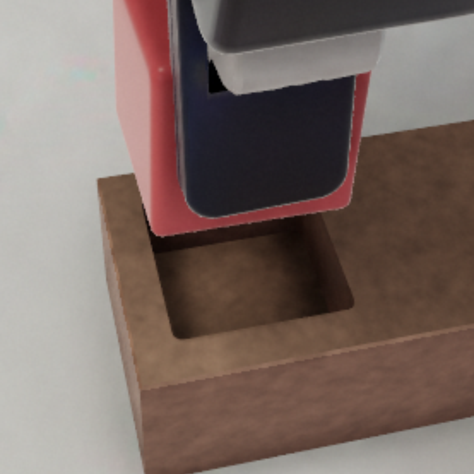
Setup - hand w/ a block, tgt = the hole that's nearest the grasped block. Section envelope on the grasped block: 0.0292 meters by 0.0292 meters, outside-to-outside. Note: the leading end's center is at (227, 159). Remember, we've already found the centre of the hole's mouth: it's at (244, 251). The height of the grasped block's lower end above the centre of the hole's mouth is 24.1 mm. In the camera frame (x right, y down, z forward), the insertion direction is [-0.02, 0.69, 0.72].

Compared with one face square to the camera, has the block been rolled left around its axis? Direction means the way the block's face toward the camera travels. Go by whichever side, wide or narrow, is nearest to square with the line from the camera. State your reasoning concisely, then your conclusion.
Across its leading end, its midline runs from (132, 173) to (319, 146)
Square to the camera, that would run from (131, 153) to (324, 165)
So it's rolled about 17° right
Answer: No

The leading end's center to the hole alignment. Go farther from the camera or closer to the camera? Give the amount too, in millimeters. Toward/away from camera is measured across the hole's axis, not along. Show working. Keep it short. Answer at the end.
Leading end at (227, 159), hole at (244, 251)
Gap along the axis ≈ 24.1 mm
Pushed straight in, it lands at (224, 259)
Its miss has a component of 8.3 px closer to the camera
Scale that way ≈ 4.73 px/mm
Offset = 8.3 / 4.73 = 1.8 mm
Answer: 1.8 mm farther

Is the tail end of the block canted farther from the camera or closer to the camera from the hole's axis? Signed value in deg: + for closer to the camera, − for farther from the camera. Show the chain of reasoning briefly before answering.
Leading end at (227, 159)
10 mm back along its center line: (231, 107)
If it were straight, that would be at (229, 111)
The difference has a component of 4.4 px farther from the camera
At about 4.84 px/mm, that's 4.4 / 4.84 = 0.9 mm
Its tail end leans asin(0.9 / 10) = 5° that way, so its leading end points closer to the camera
Answer: -5

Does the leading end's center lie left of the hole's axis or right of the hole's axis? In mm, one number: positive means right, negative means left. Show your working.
Leading end at (227, 159), hole at (244, 251)
Gap along the axis ≈ 24.1 mm
Pushed straight in, it lands at (224, 259)
Its miss has a component of 19.4 px left
Scale that way ≈ 6.0 px/mm
Offset = 19.4 / 6.0 = 3.2 mm
Answer: -3.2

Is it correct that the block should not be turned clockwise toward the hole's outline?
No

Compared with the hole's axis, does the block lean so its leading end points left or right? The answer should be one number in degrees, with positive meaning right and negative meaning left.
-1

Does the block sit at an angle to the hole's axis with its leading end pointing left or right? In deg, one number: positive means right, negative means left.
-1
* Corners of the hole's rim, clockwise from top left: (140, 199), (305, 173), (357, 307), (174, 341)
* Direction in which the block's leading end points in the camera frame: [-0.04, 0.75, 0.66]
